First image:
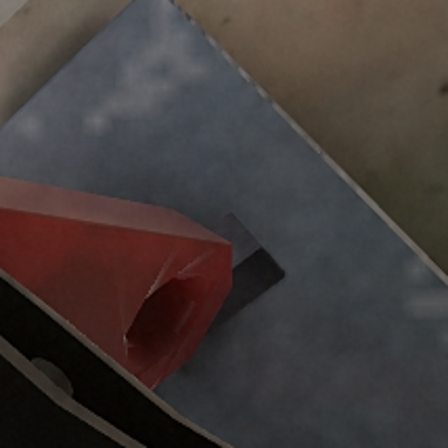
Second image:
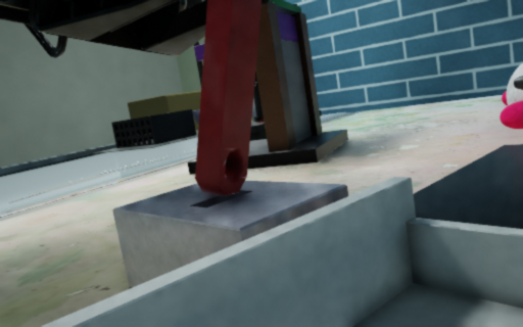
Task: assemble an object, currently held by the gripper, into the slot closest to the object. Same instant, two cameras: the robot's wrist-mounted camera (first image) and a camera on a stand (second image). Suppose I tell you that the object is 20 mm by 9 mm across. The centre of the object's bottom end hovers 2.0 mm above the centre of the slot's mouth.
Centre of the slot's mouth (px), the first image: x=187, y=297
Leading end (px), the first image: x=182, y=302
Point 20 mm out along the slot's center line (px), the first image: x=131, y=288
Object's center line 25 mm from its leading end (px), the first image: x=52, y=292
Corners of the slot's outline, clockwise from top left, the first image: x=98, y=317, x=231, y=211, x=287, y=274, x=145, y=380
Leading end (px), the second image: x=221, y=192
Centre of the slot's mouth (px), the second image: x=222, y=198
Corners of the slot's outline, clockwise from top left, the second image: x=189, y=205, x=235, y=190, x=253, y=191, x=206, y=207
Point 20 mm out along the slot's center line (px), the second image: x=211, y=141
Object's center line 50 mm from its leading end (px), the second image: x=232, y=44
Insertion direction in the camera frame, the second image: [0.16, 0.98, 0.15]
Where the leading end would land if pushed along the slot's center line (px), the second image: x=222, y=197
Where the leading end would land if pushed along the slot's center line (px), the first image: x=187, y=303
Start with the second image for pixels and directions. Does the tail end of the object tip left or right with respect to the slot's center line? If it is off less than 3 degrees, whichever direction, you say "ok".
Right
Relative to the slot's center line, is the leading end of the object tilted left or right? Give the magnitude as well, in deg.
Left, 14 degrees
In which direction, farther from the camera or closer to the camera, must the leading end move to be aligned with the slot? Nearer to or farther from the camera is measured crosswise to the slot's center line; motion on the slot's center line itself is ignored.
Closer
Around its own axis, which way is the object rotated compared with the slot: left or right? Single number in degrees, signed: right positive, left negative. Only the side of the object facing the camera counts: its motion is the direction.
+20
